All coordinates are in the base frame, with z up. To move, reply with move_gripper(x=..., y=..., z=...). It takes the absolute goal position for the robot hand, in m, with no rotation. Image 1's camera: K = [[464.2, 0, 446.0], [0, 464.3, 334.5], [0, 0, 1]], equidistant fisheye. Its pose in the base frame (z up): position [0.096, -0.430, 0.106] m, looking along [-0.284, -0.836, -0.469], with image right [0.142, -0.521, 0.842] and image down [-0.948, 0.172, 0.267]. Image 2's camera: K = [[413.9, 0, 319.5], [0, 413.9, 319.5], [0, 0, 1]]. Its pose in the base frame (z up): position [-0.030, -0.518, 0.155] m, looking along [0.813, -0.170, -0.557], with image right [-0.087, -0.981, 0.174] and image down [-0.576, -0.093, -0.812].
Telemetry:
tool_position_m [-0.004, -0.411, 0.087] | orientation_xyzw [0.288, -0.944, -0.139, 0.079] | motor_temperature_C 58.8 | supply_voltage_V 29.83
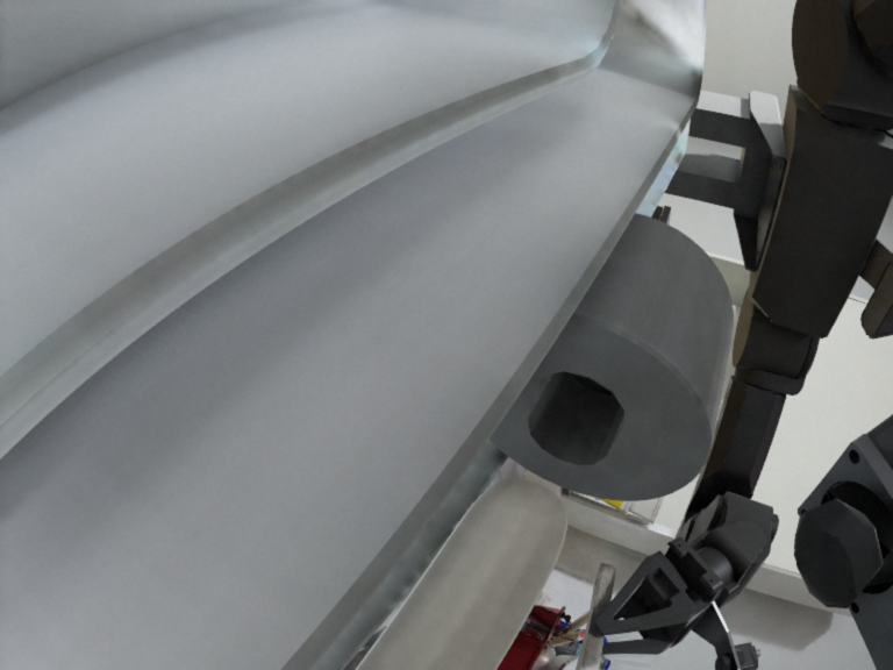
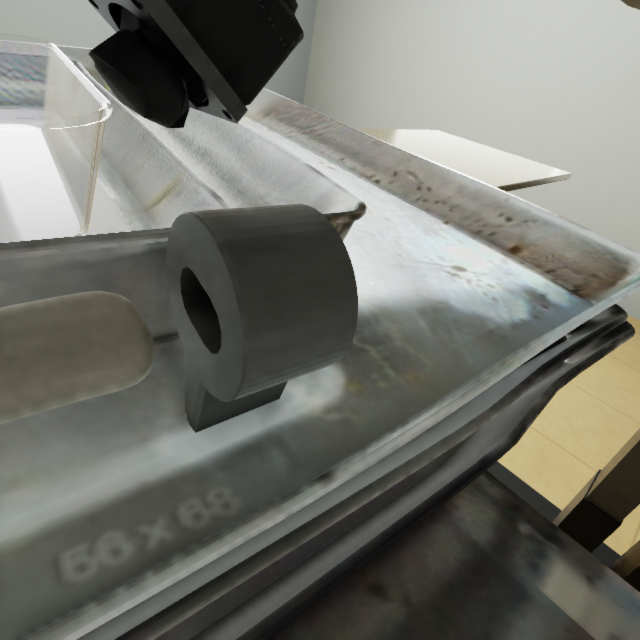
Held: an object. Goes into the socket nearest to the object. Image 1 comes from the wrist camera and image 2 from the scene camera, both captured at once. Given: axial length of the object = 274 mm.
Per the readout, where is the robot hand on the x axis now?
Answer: -0.004 m
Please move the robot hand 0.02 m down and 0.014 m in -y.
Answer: move_gripper(x=-0.004, y=-0.425, z=0.067)
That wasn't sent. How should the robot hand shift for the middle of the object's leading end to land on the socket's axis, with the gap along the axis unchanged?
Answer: move_gripper(x=-0.002, y=-0.410, z=0.087)
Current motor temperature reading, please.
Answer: 58.8 C
